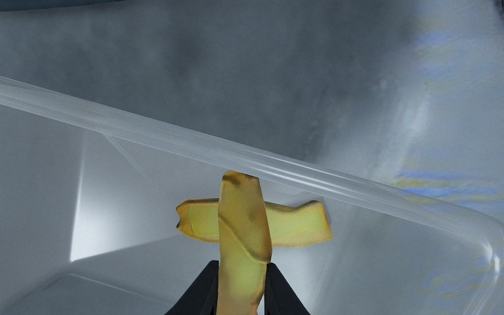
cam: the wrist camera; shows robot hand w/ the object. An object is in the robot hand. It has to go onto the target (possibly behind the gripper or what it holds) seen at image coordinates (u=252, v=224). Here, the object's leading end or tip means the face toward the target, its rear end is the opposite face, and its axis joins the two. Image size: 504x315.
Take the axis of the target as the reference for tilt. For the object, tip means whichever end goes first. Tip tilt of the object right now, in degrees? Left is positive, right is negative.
+7°
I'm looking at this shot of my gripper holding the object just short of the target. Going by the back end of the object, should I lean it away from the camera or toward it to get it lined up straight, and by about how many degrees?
Toward the camera, 6°
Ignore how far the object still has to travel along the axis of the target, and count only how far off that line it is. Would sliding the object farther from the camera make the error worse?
Yes
